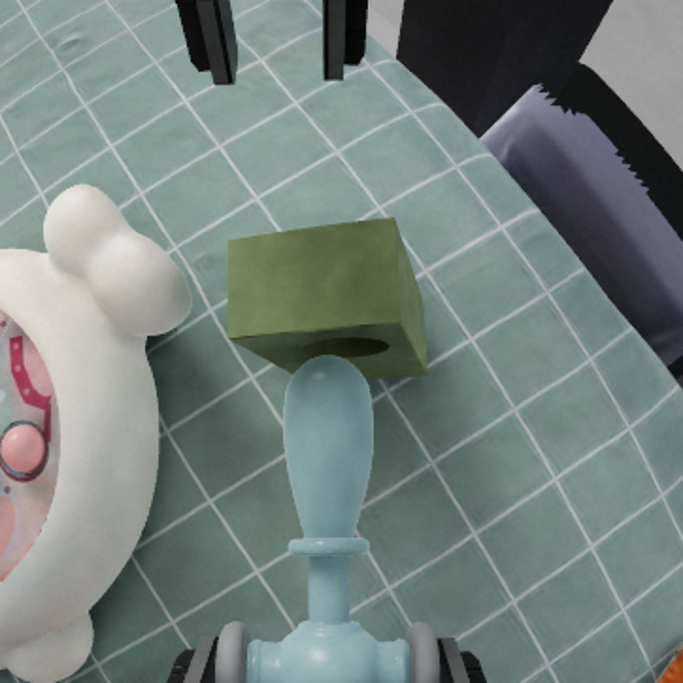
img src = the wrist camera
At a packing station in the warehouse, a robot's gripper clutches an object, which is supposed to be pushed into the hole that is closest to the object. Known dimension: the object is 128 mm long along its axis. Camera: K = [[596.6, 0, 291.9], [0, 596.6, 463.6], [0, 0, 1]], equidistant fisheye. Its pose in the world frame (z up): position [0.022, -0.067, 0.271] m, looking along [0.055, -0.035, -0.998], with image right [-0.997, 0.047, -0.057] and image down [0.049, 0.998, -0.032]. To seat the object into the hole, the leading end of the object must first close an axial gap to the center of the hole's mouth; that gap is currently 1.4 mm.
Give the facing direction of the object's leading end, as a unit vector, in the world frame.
[-0.05, -0.99, -0.11]
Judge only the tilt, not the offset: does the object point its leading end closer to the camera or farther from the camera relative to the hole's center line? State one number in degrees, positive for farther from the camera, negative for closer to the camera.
7
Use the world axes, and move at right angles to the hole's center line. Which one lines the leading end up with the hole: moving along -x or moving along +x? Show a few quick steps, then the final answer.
Move right ≈ 6.2 mm, along [-1.00, 0.03, 0.02]
Move farther from the camera ≈ -7.0 mm, along [-0.02, 0.00, -1.00]
x: 6.2 × -1.0 + -7.0 × -0.02 = -6.1 mm
Final answer: -x
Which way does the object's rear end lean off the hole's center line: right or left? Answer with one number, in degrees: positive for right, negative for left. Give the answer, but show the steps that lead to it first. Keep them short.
Leading end at (327, 357)
50 mm back along its center line: (327, 498)
If it were straight, that would be at (331, 499)
The difference has a component of 3.0 px left
At about 2.92 px/mm, that's 3.0 / 2.92 = 1.0 mm
Its rear end leans asin(1.0 / 50) = 1° that way, so its leading end points right
Final answer: -1
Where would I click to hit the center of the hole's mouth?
(344, 348)
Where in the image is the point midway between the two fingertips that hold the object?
(327, 658)
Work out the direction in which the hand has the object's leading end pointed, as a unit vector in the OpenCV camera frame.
[0.01, -0.99, 0.14]
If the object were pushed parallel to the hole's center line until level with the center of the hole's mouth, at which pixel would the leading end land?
(327, 353)
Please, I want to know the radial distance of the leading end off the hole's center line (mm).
9.4
